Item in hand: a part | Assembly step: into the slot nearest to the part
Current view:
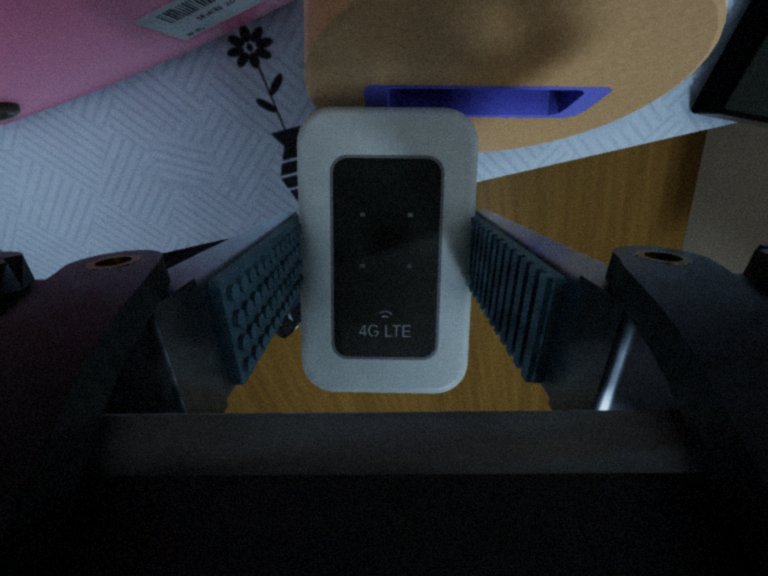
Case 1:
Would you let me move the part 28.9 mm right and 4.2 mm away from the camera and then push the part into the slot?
Yes. It's already straight, so go ahead.
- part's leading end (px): [387, 113]
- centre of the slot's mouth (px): [478, 103]
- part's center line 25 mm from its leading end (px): [386, 193]
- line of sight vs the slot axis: 67 degrees
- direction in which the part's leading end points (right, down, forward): [0.01, -0.99, -0.13]
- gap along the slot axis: 3.8 mm
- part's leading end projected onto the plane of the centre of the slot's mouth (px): [388, 101]
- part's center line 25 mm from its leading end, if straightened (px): [386, 193]
